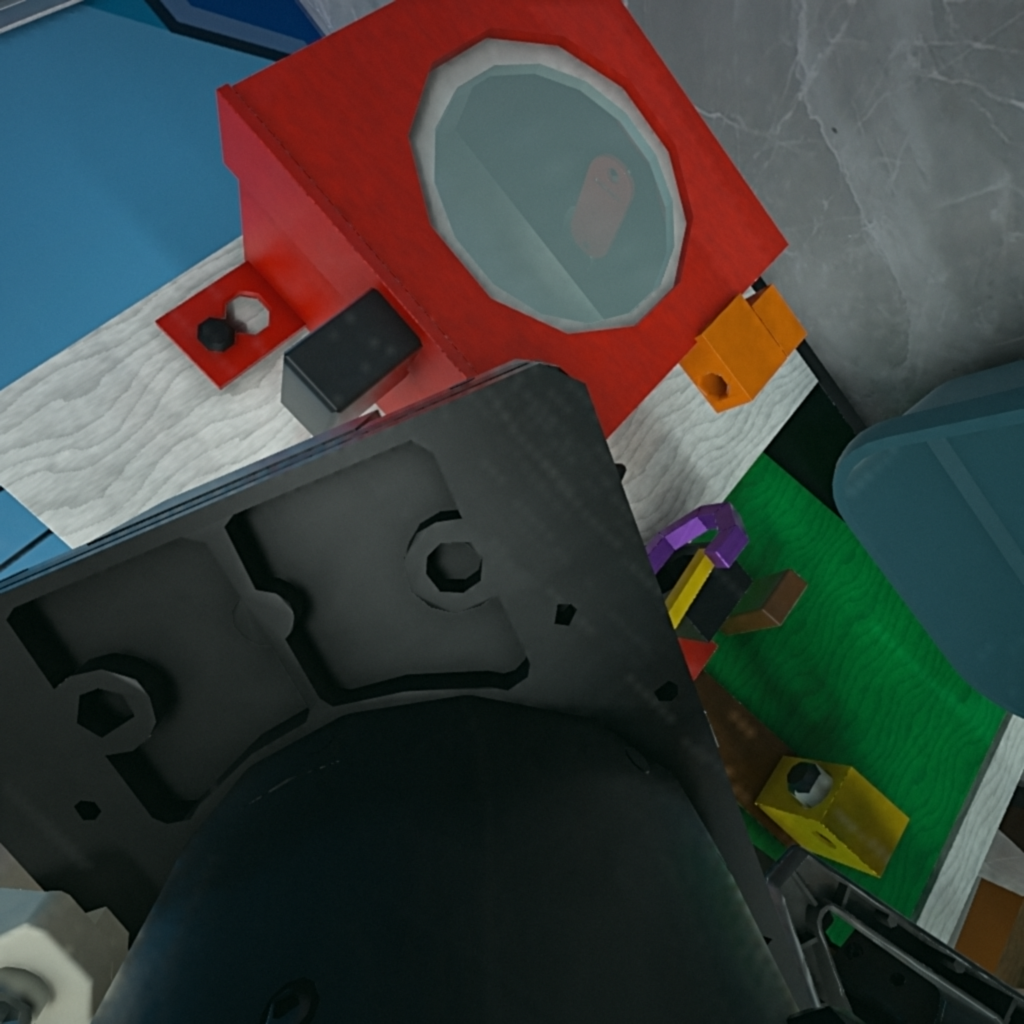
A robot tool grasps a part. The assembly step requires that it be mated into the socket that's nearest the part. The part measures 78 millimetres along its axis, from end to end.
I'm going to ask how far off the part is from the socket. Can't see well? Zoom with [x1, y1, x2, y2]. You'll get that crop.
[570, 340, 740, 510]
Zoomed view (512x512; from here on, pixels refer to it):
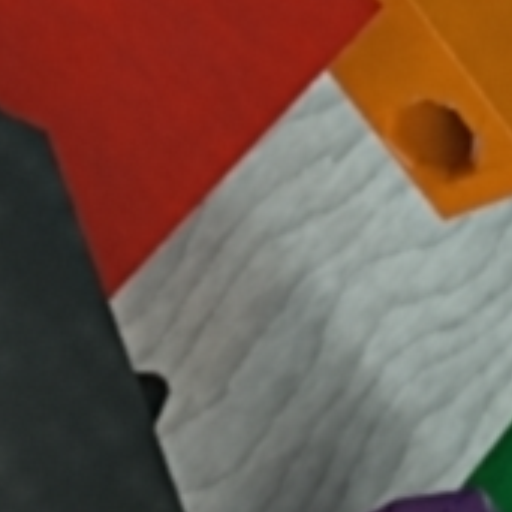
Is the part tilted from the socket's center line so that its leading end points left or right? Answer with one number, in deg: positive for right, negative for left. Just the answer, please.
12
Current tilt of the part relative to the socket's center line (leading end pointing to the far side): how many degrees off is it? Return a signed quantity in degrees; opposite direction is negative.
7
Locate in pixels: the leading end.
(160, 384)
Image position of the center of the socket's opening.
(431, 140)
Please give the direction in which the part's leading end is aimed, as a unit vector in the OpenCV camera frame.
[0.77, -0.48, 0.42]
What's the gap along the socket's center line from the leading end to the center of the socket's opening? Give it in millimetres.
46.9 mm
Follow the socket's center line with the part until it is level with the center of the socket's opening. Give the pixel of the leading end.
(407, 110)
